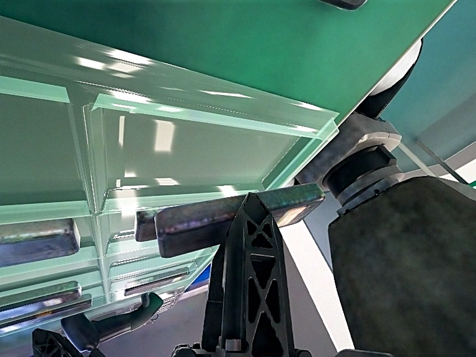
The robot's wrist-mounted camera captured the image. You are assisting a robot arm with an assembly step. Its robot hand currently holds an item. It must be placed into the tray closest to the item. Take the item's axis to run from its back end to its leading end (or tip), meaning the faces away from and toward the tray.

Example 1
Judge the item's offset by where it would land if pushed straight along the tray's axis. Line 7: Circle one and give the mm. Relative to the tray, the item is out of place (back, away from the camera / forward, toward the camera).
Back, away from the camera, 14.4 mm
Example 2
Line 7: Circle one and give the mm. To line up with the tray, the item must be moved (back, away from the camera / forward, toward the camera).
Forward, toward the camera, 14.4 mm
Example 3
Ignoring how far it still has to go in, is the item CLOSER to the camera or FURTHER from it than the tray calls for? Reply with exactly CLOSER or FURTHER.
FURTHER
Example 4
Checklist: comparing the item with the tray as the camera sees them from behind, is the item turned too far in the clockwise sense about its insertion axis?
No
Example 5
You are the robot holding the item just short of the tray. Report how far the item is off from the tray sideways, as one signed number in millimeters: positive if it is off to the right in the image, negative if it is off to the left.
+4.2 mm
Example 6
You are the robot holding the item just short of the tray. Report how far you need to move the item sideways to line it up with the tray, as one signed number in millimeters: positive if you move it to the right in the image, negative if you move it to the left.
-4.2 mm
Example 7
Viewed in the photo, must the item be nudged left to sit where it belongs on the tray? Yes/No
Yes
